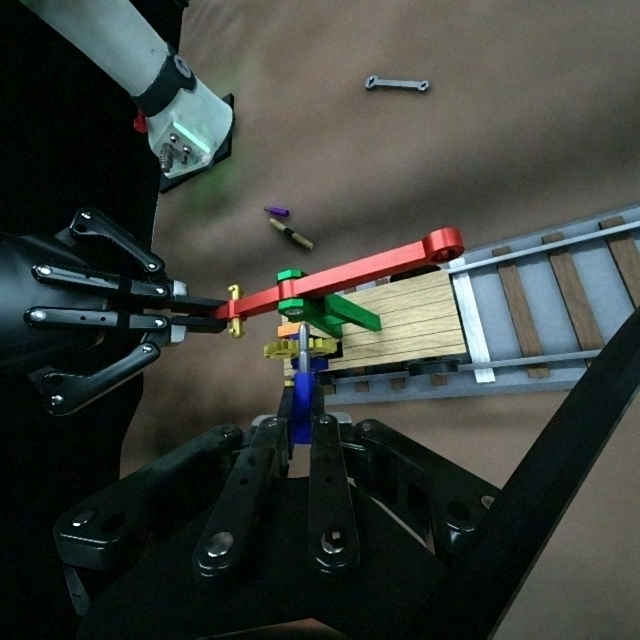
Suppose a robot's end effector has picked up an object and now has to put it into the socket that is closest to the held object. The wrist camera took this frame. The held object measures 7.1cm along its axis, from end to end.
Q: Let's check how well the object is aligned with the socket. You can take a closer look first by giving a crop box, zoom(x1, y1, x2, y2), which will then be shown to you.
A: zoom(250, 300, 350, 400)
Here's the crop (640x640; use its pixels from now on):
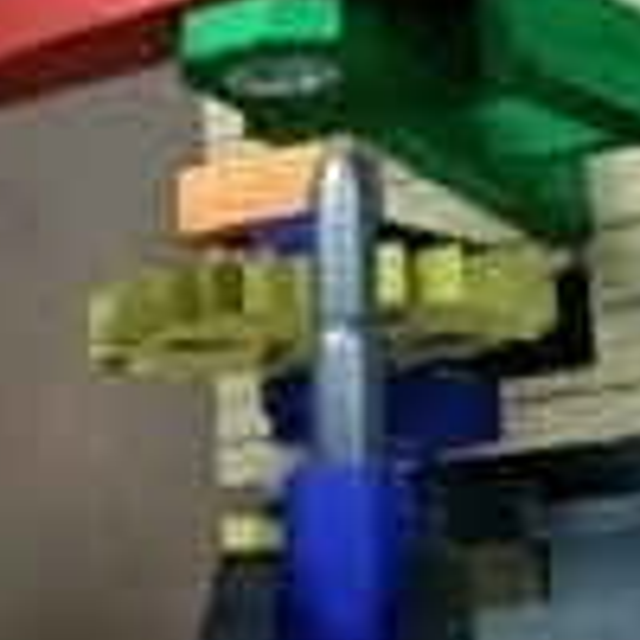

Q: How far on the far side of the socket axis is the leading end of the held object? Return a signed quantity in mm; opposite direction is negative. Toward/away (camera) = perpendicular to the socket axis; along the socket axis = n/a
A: -3

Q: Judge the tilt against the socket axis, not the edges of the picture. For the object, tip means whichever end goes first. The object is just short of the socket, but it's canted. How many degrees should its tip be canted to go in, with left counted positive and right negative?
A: +3.0°

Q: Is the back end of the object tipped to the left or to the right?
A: left

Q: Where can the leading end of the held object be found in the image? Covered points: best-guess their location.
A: (341, 156)

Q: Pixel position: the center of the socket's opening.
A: (283, 76)

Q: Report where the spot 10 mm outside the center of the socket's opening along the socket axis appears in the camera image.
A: (289, 167)

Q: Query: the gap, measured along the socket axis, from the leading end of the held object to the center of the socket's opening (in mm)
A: 10

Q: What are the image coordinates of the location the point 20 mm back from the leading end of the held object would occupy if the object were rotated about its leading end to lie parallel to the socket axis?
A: (356, 351)

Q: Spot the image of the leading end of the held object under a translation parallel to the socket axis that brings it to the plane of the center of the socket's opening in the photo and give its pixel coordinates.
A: (334, 64)
